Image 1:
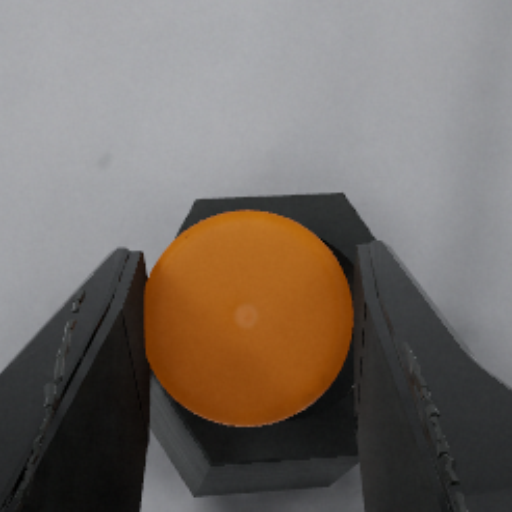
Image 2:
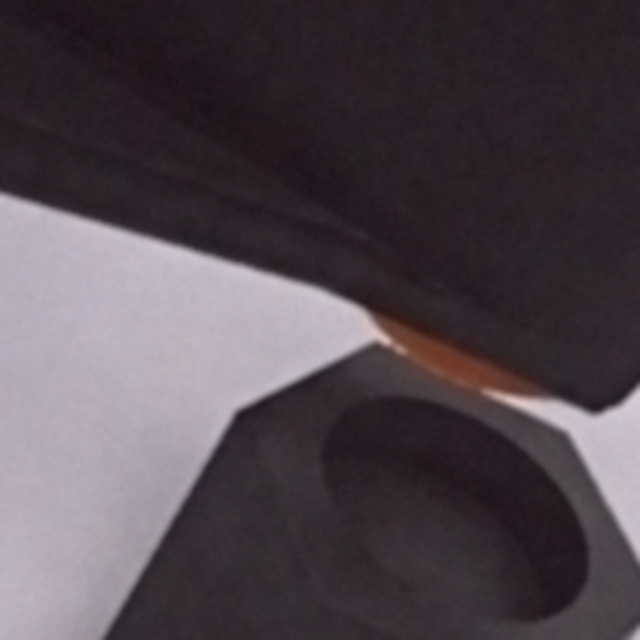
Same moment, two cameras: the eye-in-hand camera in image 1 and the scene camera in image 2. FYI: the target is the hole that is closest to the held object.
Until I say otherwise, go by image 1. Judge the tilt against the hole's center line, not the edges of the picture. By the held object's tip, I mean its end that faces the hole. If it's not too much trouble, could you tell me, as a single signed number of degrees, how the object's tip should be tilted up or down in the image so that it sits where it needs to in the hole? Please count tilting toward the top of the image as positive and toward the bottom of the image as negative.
-10.4°
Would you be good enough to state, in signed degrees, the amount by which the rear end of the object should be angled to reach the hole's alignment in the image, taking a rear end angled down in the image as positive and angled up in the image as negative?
-10.4°
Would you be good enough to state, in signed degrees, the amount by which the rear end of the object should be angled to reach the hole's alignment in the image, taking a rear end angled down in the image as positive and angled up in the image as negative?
-10.4°
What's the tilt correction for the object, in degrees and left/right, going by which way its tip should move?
7.9° left
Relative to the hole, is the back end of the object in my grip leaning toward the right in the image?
No
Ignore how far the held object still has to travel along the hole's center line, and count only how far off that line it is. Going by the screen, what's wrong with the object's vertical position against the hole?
It's low
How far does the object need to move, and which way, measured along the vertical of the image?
3.1 mm toward the top
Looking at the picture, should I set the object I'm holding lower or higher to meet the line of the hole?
higher
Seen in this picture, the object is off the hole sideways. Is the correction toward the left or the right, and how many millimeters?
Toward the right, 4.7 mm
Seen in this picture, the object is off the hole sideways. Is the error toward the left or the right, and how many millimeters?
Toward the left, 4.7 mm
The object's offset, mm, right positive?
-4.7 mm
